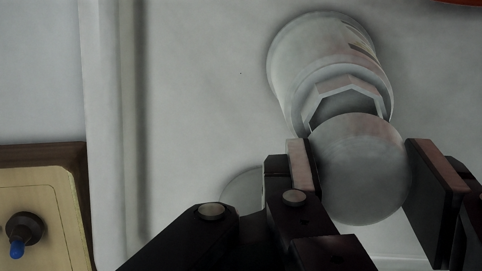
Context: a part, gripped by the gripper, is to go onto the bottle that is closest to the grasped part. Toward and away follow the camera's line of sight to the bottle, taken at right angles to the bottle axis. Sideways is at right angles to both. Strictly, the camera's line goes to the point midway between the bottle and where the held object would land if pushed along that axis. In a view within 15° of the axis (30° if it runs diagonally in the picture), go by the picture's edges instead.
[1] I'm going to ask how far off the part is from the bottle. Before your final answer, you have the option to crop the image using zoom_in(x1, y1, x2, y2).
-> zoom_in(210, 21, 460, 271)
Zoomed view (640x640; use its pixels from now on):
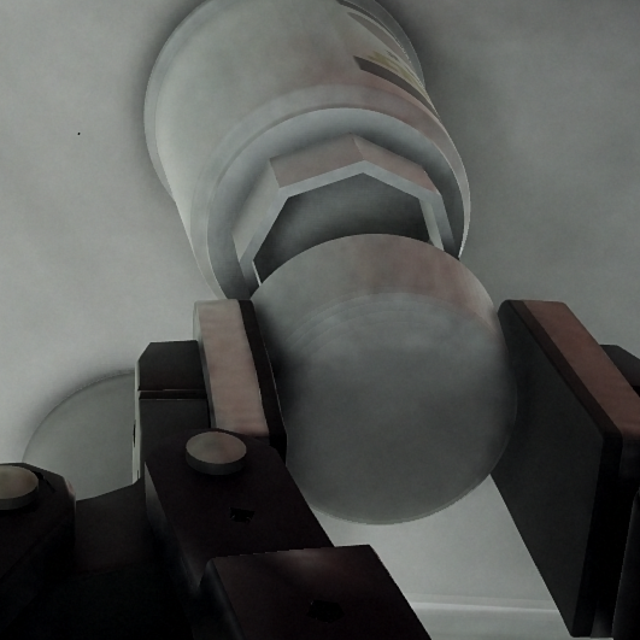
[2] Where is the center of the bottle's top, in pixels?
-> (350, 267)
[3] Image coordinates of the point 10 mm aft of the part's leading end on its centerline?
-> (380, 399)
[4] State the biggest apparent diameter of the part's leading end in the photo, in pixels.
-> 276
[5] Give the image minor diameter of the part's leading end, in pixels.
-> 242
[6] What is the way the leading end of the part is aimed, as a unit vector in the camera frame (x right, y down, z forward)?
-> [0.01, -0.38, 0.92]
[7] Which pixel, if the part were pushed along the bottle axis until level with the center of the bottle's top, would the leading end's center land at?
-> (358, 345)
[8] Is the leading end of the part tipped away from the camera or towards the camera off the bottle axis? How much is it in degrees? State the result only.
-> 0 degrees
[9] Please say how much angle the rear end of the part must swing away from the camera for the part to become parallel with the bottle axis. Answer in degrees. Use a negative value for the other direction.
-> 0
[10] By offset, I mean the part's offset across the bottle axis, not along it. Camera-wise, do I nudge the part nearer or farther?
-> nearer
